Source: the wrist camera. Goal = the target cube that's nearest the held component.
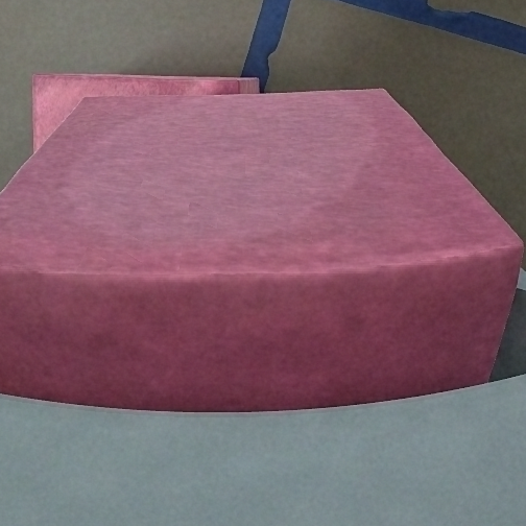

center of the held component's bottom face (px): [236, 227]
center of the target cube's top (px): [129, 186]
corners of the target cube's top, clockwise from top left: [30, 73], [240, 77], [239, 296], [37, 273]
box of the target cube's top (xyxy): [30, 73, 240, 296]
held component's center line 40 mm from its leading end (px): [235, 362]
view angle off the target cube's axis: 23°

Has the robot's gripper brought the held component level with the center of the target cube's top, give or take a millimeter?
no
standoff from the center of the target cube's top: 29.2 mm
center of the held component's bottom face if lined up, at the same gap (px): [87, 212]

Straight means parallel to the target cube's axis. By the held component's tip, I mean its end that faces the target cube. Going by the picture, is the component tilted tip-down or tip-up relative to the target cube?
tip-up

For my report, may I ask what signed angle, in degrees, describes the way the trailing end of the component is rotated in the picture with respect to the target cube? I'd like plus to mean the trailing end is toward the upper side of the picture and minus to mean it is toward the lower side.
-14°

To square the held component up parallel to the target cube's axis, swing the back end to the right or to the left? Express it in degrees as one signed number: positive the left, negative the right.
8

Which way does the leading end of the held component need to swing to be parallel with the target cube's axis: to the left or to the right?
right

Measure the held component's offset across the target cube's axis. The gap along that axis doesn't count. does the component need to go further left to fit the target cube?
yes

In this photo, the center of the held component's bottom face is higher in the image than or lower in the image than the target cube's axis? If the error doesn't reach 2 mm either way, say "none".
none

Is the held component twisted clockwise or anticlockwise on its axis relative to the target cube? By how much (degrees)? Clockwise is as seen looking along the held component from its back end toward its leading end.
anticlockwise, 1°

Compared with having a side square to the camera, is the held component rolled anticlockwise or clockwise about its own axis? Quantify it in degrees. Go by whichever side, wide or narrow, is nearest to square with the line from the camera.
anticlockwise, 2°
